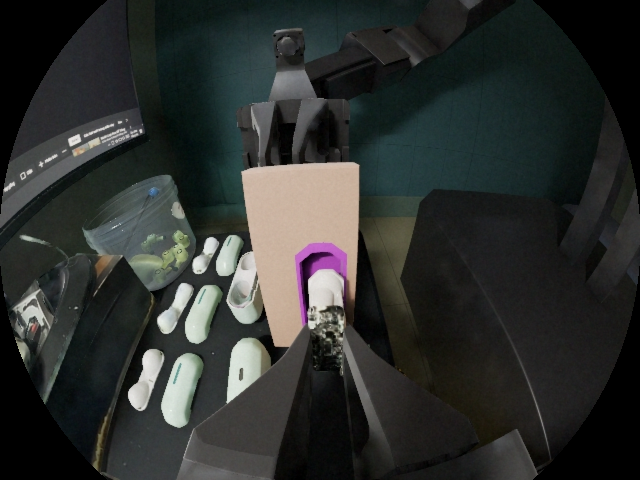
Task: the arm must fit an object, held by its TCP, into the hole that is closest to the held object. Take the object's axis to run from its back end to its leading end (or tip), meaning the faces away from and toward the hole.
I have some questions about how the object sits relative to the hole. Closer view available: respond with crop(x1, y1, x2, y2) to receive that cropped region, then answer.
crop(230, 200, 390, 360)
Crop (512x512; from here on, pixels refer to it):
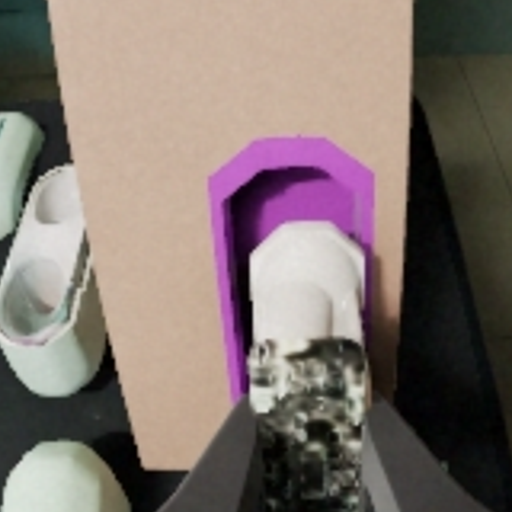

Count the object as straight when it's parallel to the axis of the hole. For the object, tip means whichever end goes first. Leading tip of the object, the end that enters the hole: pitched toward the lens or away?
Away

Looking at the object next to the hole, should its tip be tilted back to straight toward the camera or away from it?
Its tip should be tilted back toward the camera.

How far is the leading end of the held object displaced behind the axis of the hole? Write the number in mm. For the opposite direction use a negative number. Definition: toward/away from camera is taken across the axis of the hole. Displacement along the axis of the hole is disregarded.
3.3

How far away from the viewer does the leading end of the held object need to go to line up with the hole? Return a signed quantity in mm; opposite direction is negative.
-3.3

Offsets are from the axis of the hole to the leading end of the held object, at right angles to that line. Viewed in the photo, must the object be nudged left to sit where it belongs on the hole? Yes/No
Yes

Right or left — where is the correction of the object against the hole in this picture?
Left

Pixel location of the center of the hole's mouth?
(296, 320)

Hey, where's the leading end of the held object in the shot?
(309, 365)

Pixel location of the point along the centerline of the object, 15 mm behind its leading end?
(311, 426)

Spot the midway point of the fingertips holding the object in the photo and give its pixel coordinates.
(311, 420)

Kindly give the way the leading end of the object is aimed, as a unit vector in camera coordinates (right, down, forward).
[0.00, -0.34, 0.94]

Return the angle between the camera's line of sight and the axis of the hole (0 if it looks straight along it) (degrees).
39

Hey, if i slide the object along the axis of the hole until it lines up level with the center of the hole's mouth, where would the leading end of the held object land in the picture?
(307, 333)
